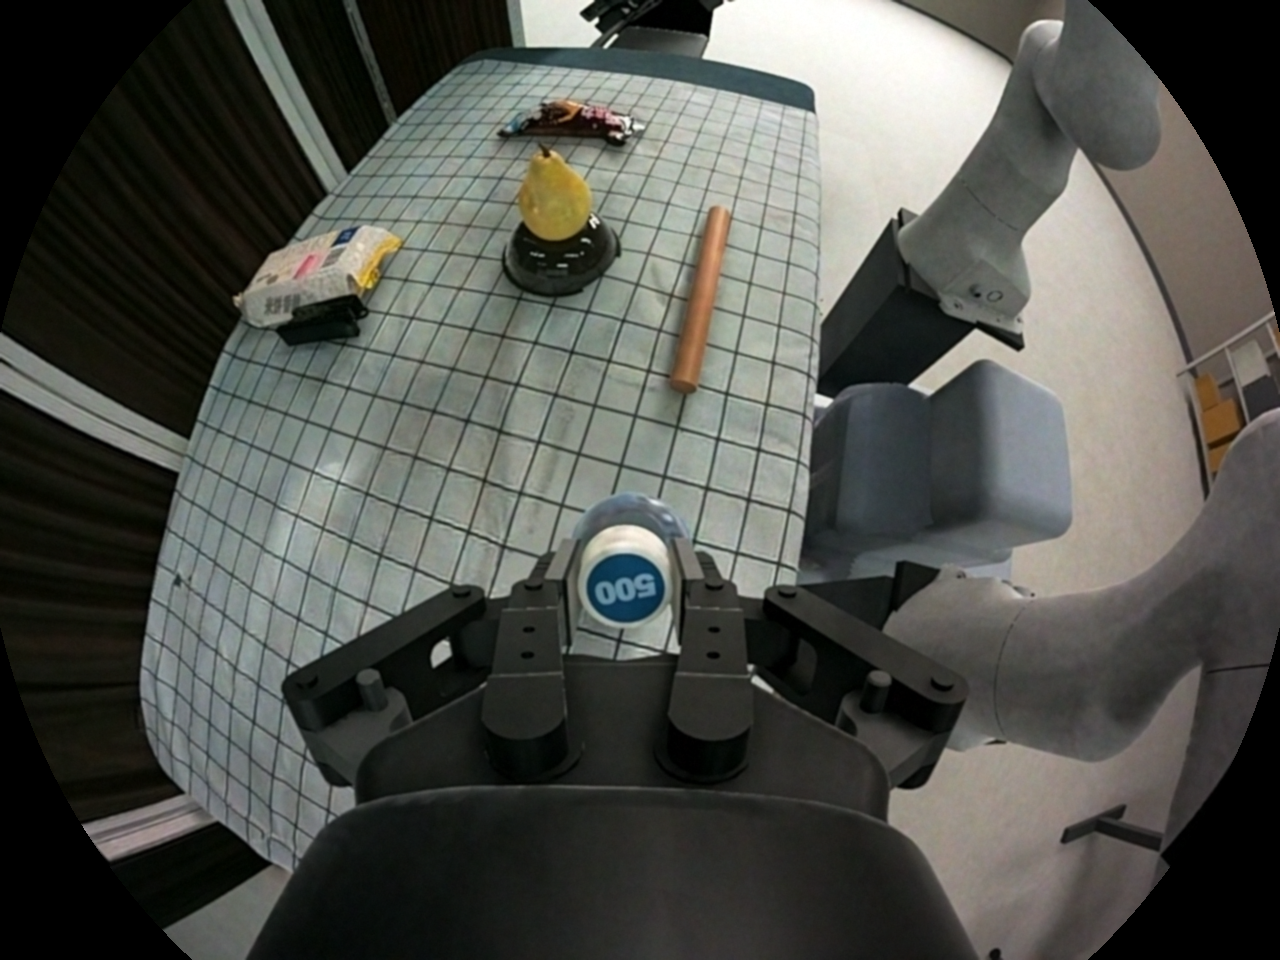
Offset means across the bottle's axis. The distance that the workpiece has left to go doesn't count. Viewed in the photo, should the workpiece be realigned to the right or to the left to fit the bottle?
Right
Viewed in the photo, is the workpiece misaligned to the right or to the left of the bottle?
Left
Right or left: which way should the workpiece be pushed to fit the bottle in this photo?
It should be pushed to the right.
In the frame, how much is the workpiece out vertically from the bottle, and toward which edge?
11 mm, toward the bottom edge
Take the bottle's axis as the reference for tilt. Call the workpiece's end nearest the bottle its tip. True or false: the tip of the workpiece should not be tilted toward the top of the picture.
True
